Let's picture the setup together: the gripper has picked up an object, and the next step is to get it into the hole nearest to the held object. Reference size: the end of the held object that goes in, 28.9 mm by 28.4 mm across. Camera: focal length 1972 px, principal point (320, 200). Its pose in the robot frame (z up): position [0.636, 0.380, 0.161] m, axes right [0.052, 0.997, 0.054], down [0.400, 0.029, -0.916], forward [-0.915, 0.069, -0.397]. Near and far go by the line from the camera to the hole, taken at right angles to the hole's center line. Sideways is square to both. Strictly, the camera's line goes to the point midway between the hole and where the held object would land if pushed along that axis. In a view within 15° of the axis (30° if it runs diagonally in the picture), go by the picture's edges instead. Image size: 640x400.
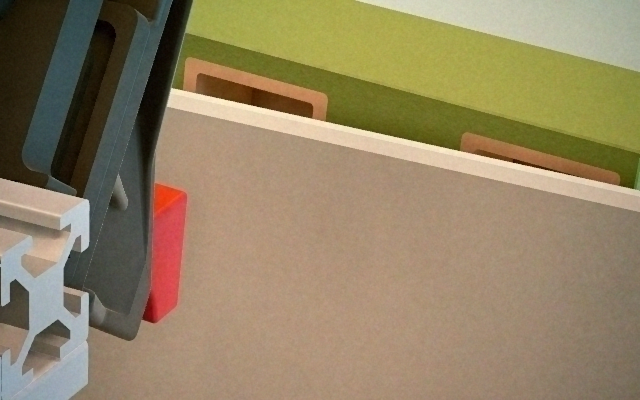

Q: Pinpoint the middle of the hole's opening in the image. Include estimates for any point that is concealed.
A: (248, 146)

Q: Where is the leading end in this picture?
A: (126, 231)

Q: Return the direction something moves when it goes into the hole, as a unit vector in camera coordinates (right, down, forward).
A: [0.42, -0.34, 0.84]

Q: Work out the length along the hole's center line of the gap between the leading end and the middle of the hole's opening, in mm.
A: 53.9 mm

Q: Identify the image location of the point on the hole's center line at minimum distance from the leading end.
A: (138, 225)

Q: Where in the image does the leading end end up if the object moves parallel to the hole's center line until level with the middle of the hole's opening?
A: (237, 151)

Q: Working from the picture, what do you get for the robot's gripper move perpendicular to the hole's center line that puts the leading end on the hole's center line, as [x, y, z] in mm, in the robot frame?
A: [1.4, 2.7, 2.0]

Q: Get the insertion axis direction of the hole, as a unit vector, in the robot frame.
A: [-0.89, 0.46, 0.00]

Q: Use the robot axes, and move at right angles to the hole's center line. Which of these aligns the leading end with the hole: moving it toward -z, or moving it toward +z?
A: +z

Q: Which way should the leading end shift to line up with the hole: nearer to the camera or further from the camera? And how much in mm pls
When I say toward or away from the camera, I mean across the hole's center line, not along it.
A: nearer, 3.6 mm

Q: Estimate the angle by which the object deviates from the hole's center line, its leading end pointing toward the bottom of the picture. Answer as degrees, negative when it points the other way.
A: 0

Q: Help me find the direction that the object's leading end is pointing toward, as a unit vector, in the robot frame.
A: [-0.89, 0.46, 0.01]
